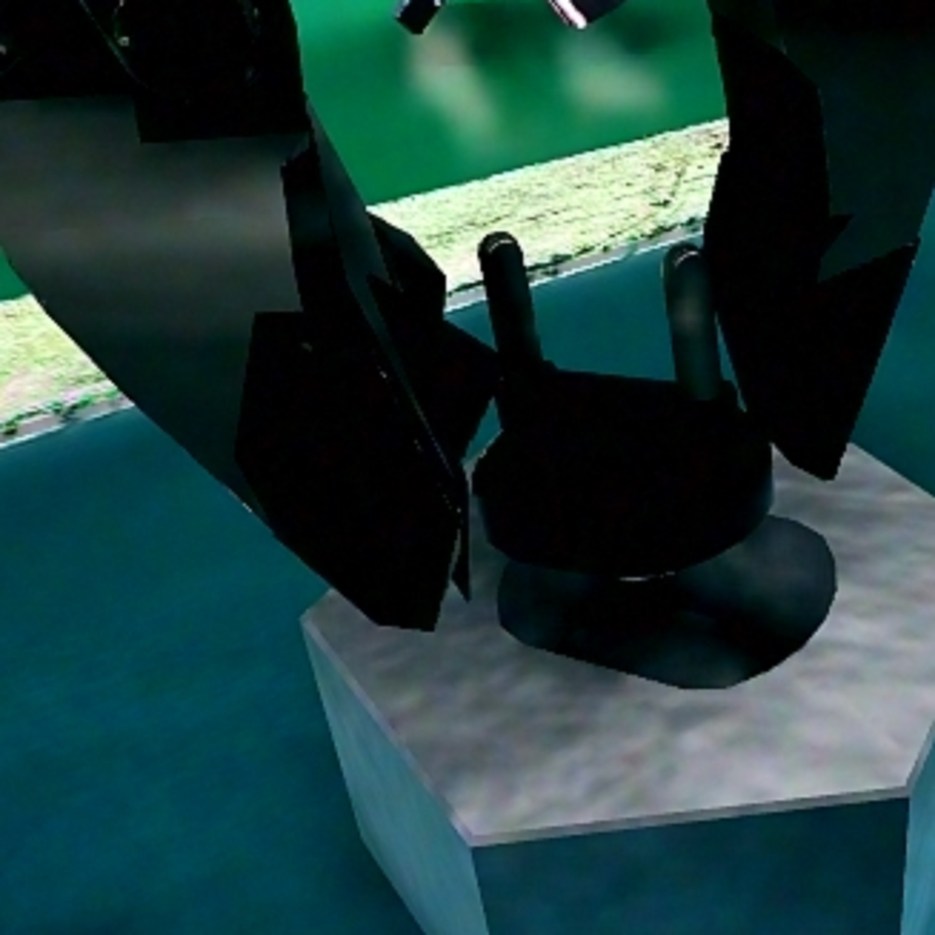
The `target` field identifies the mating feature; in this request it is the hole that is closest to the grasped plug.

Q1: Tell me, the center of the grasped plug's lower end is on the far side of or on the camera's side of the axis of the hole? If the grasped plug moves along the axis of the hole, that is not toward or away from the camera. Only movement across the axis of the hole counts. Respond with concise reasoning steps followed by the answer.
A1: Lower end at (630, 510), hole at (668, 579)
Gap along the axis ≈ 6.3 mm
Pushed straight in, it lands at (635, 560)
Its miss has a component of 21.8 px away from the camera
Scale that way ≈ 6.12 px/mm
Offset = 21.8 / 6.12 = 3.6 mm
So: far side
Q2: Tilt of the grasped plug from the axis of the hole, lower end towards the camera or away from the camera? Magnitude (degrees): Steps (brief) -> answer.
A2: Lower end at (630, 510)
20 mm back along its center line: (600, 322)
If it were straight, that would be at (613, 330)
The difference has a component of 10.4 px away from the camera
At about 5.15 px/mm, that's 10.4 / 5.15 = 2.0 mm
Its upper end leans asin(2.0 / 20) = 6° that way, so its lower end points towards the camera
So: towards, 6°
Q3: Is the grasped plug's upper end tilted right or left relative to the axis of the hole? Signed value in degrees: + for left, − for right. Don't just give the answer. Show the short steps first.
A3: Lower end at (630, 510)
20 mm back along its center line: (600, 322)
If it were straight, that would be at (613, 330)
The difference has a component of 13.3 px left
At about 11.09 px/mm, that's 13.3 / 11.09 = 1.2 mm
Its upper end leans asin(1.2 / 20) = 3° that way, so its lower end points right
So: +3
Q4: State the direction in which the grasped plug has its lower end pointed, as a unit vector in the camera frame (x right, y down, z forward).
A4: [0.07, 0.86, 0.50]
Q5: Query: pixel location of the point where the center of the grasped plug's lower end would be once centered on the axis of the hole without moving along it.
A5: (665, 528)
